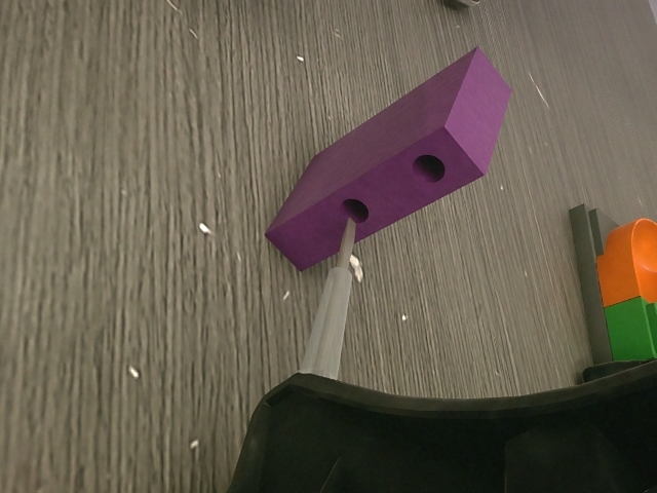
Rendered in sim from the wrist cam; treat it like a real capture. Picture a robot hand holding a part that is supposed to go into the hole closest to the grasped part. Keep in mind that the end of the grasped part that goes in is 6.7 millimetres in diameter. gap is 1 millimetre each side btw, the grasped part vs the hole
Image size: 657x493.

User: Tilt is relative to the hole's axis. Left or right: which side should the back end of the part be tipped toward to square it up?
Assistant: Left
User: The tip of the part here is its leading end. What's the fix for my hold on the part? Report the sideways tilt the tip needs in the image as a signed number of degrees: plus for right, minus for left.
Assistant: 9°
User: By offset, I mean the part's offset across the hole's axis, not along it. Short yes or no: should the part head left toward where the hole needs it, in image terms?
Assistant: Yes
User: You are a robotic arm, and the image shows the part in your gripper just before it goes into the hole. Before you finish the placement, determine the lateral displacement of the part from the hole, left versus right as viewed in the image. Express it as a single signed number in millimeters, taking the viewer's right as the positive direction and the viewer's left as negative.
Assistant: +0.8 mm
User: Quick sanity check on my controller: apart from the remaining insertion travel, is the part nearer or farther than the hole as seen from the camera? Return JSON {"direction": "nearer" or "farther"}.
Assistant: {"direction": "farther"}
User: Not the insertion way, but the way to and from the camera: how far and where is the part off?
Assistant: 1.8 mm too far from the camera
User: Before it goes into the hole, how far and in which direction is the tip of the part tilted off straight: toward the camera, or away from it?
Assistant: 5° away from the camera
